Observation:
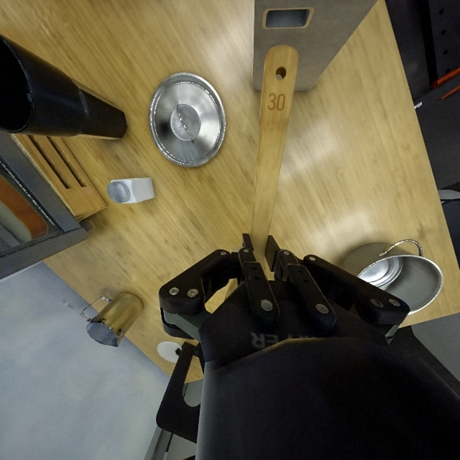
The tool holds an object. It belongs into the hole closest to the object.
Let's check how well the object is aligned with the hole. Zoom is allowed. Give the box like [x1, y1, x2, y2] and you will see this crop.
[180, 0, 410, 230]
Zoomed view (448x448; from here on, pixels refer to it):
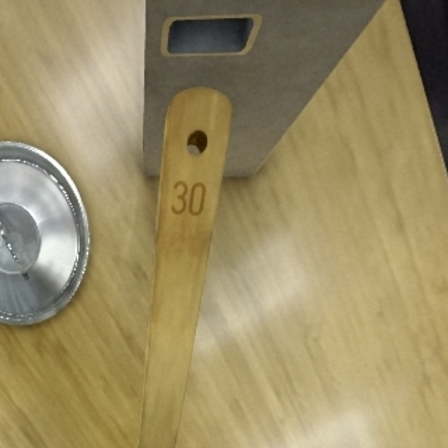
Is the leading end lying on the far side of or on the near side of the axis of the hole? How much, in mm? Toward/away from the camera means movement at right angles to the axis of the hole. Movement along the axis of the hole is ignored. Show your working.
Leading end at x=201, y=93, hole at x=208, y=37
Gap along the axis ≈ 16.2 mm
Pushed straight in, it lands at x=209, y=33
Its miss has a component of 3.9 px to the near side
Scale that way ≈ 2.37 px/mm
Offset = 3.9 / 2.37 = 1.6 mm
Answer: near side, 1.6 mm
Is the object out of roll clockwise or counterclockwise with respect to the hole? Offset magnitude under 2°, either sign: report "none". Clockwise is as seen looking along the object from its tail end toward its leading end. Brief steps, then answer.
Across its leading end, its midline runs from x=180, y=91 to x=221, y=95
Matched to the hole, that would run from x=180, y=93 to x=222, y=93
So it's rolled about 7° clockwise
Answer: clockwise
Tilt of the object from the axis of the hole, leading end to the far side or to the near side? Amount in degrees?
far side, 2°
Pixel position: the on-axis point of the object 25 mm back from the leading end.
x=190, y=174
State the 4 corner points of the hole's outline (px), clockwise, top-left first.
x=169, y=20, x=256, y=17, x=243, y=52, x=166, y=54
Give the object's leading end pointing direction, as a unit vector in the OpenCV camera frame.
[0.07, -0.94, -0.33]
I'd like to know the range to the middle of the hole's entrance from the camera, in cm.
19.4 cm
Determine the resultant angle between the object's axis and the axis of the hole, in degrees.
2°
